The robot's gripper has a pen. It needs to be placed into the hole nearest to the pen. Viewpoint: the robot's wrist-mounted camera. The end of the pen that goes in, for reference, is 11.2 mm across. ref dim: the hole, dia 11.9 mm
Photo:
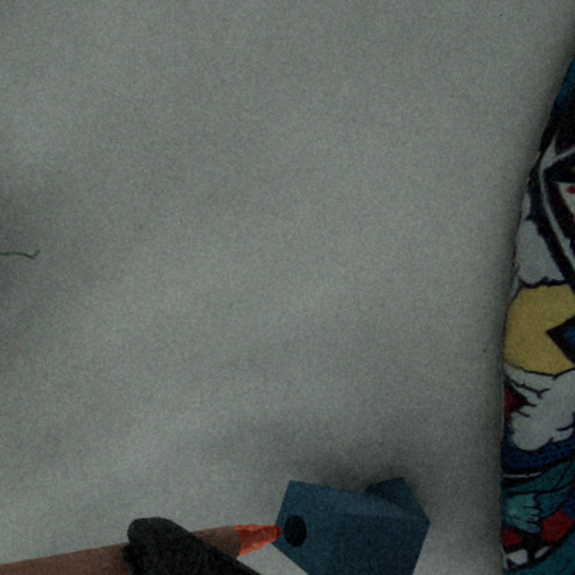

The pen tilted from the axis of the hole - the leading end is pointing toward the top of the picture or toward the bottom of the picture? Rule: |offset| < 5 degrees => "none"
up

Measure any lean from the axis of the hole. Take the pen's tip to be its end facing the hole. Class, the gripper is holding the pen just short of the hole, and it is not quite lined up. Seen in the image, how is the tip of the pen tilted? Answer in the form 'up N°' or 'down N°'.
up 10°

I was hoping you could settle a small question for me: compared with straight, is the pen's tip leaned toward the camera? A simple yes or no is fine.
No

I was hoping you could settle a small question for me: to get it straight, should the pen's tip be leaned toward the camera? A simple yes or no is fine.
Yes
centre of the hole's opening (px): (294, 530)
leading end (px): (280, 530)
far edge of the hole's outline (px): (283, 530)
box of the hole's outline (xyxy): [283, 514, 306, 547]
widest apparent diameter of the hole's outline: 33 px
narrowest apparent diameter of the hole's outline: 23 px
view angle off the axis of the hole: 43 degrees
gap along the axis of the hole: 7.9 mm
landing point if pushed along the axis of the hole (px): (295, 531)
